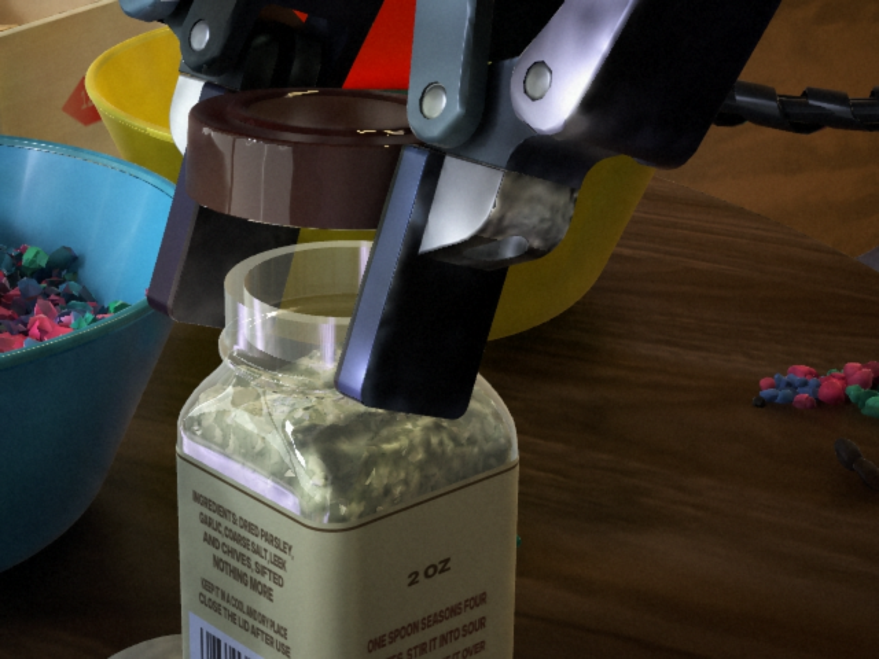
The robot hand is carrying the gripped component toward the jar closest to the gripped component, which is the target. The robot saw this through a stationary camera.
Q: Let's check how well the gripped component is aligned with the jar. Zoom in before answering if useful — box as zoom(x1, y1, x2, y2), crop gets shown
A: zoom(70, 20, 580, 530)
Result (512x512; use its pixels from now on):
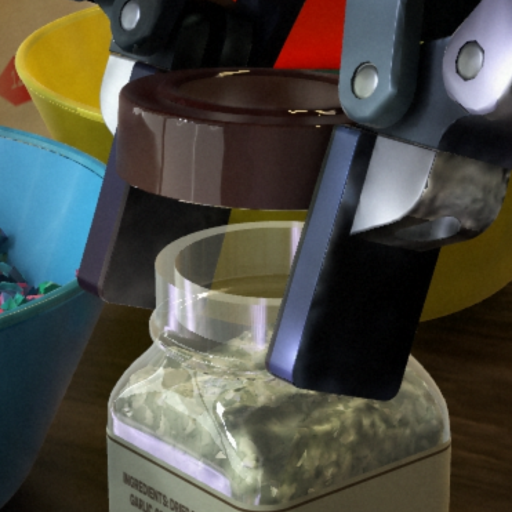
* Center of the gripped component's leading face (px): (264, 174)
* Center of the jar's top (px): (278, 261)
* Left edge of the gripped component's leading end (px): (115, 168)
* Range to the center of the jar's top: 33.2 cm
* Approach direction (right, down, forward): [-0.01, 0.93, 0.36]
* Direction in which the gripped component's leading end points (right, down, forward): [-0.05, 0.96, 0.29]
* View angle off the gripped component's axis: 77°
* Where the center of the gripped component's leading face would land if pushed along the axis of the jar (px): (264, 260)
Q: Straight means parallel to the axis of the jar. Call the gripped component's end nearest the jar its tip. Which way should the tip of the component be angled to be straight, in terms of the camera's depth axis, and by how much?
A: Away from the camera, 4°
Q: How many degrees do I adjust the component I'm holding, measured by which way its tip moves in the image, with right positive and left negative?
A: 3°
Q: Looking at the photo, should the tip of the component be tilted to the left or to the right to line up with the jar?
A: To the right.
